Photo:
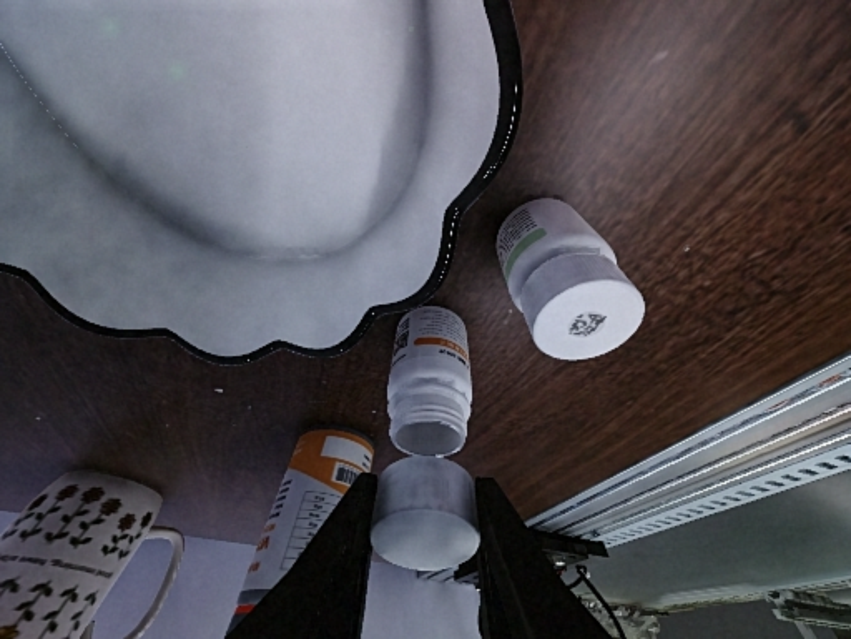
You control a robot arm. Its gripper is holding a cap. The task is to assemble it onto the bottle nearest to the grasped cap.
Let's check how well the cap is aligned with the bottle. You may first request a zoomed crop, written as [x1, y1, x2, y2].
[310, 380, 530, 600]
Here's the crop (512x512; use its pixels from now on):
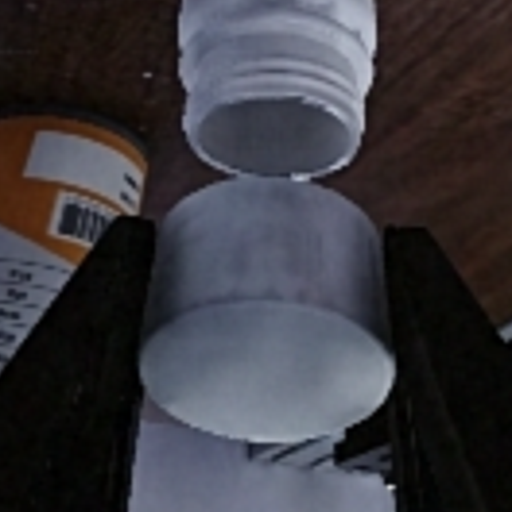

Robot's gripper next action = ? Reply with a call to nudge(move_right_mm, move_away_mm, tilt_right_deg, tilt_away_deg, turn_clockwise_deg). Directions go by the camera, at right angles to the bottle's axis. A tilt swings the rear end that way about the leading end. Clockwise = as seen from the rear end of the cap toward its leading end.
nudge(0.1, -3.0, 0, 13, 0)

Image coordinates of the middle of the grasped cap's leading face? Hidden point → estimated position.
x=269, y=252

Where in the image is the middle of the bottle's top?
x=273, y=141

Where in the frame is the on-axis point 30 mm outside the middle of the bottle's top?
x=264, y=398

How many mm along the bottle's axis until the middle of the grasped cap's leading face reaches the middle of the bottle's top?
13.8 mm

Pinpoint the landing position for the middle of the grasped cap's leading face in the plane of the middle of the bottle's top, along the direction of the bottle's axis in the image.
x=272, y=151

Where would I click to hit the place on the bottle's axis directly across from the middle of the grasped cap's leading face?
x=269, y=242
